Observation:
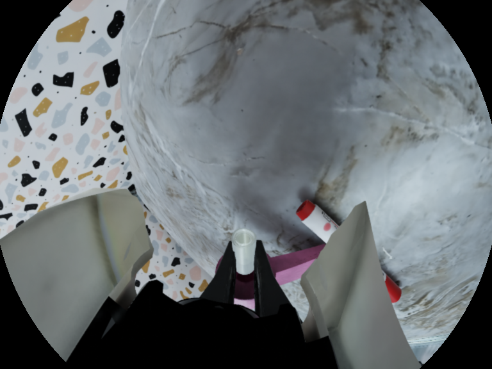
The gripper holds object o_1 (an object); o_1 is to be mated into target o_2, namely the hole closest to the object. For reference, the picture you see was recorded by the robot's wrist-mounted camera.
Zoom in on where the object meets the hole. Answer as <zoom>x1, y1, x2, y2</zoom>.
<zoom>210, 210, 310, 310</zoom>
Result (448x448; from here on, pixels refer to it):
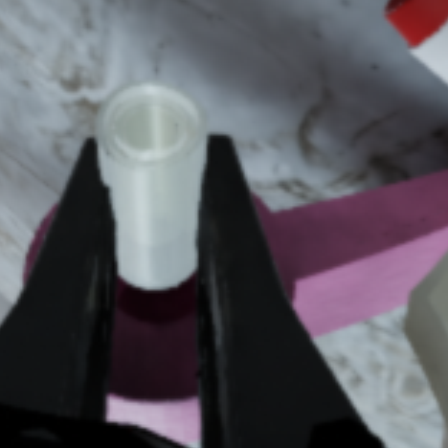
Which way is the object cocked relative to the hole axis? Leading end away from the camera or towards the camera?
towards
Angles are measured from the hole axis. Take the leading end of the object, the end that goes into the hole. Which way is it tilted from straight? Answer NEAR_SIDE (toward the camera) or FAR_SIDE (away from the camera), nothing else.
NEAR_SIDE
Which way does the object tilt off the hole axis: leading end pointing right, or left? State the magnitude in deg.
2° left
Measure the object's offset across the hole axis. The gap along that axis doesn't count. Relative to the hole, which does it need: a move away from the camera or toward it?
toward
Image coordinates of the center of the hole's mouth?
(158, 273)
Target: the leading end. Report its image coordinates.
(155, 250)
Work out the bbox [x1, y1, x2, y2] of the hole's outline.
[104, 226, 212, 323]
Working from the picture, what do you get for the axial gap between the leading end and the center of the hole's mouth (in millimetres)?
7.2
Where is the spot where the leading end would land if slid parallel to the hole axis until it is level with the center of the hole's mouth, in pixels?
(157, 266)
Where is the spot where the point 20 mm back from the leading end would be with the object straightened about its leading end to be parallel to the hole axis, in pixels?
(150, 197)
